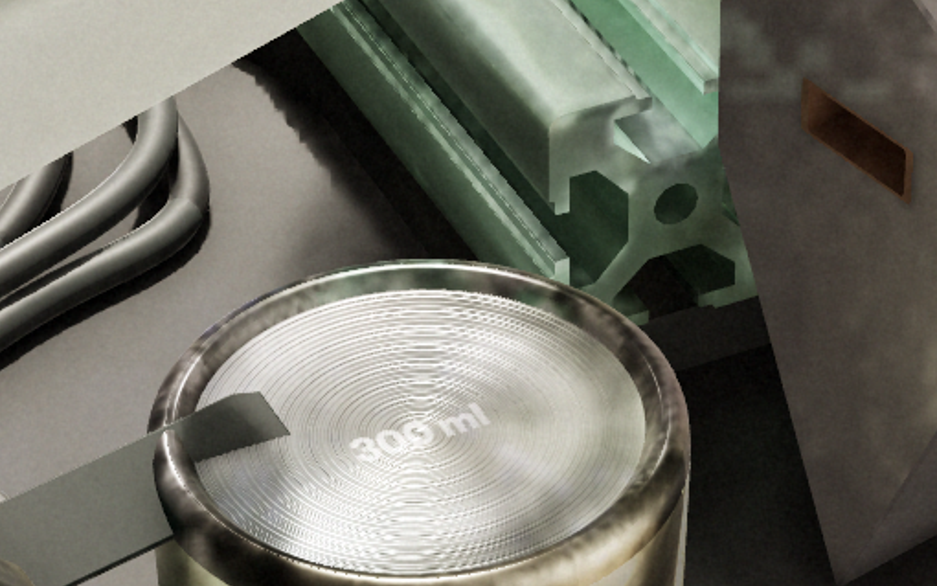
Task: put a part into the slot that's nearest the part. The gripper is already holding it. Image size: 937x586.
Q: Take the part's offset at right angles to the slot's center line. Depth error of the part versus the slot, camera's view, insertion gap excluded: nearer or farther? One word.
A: farther
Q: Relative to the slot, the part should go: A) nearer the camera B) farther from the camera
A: A
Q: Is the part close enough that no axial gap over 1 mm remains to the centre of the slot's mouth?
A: No
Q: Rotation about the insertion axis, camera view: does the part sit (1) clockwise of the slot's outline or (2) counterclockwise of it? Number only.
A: 1
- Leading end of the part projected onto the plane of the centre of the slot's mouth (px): [842, 160]
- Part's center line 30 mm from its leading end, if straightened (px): [59, 533]
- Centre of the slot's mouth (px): [855, 140]
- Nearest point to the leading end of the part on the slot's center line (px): [294, 406]
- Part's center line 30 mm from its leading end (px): [60, 538]
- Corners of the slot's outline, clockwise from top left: [808, 83], [906, 150], [903, 197], [807, 130]
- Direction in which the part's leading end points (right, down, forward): [0.78, -0.39, 0.49]
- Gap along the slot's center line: 84 mm
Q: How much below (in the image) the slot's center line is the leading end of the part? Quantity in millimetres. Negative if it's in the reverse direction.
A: 1
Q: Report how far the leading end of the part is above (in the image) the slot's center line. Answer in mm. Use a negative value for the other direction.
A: -1
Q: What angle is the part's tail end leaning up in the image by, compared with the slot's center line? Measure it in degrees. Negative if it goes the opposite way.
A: -1
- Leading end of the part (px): [283, 426]
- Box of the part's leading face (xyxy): [255, 385, 312, 466]
